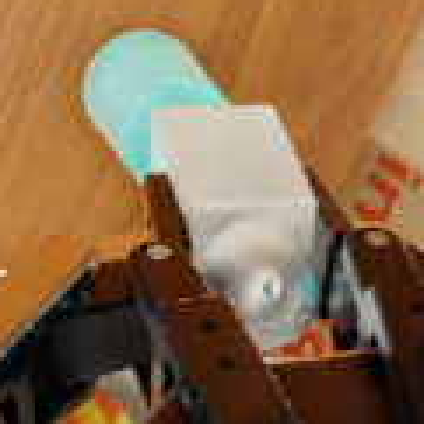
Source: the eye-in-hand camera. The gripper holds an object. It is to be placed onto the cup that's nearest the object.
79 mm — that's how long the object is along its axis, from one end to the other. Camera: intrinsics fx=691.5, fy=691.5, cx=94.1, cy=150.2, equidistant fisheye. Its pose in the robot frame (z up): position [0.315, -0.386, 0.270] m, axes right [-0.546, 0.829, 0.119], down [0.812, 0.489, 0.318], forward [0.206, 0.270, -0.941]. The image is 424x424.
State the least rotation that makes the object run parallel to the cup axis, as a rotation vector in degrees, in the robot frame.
[-5, -6, 0]

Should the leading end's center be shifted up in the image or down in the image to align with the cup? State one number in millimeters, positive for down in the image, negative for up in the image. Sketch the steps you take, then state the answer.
Leading end at (211, 162), cup at (180, 138)
Gap along the axis ≈ 21.9 mm
Pushed straight on, it lands at (192, 139)
Its miss has a component of 1.4 px down in the image
Scale that way ≈ 3.01 px/mm
Offset = 1.4 / 3.01 = 0.5 mm
So: -0.5

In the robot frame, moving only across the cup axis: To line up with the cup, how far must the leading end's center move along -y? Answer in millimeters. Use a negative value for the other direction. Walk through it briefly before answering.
Move right ≈ -4.0 mm, along [-0.55, 0.84, 0.00]
Move down in the image ≈ -0.5 mm, along [0.84, 0.55, 0.00]
y: -4.0 × 0.84 + -0.5 × 0.55 = -3.6 mm
So: 3.6

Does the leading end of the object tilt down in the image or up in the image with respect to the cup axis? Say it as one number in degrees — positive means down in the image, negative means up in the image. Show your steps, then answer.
Leading end at (211, 162)
50 mm back along its center line: (243, 247)
If it were straight, that would be at (271, 237)
The difference has a component of 9.7 px down in the image
At about 4.02 px/mm, that's 9.7 / 4.02 = 2.4 mm
Its tail end leans asin(2.4 / 50) = 3° that way, so its leading end points up in the image
So: -3

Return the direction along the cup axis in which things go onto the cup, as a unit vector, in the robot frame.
[0.00, 0.00, -1.00]

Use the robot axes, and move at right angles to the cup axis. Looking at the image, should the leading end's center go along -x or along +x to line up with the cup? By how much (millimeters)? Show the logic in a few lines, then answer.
Move right ≈ -4.0 mm, along [-0.55, 0.84, 0.00]
Move down in the image ≈ -0.5 mm, along [0.84, 0.55, 0.00]
x: -4.0 × -0.55 + -0.5 × 0.84 = 1.8 mm
So: 1.8 mm +x

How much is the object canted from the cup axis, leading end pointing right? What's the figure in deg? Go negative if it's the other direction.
7

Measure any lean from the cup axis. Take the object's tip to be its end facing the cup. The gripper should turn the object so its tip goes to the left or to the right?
So the tip goes to the left.

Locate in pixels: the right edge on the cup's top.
(237, 136)

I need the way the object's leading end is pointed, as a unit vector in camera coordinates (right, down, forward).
[0.01, -0.37, 0.93]
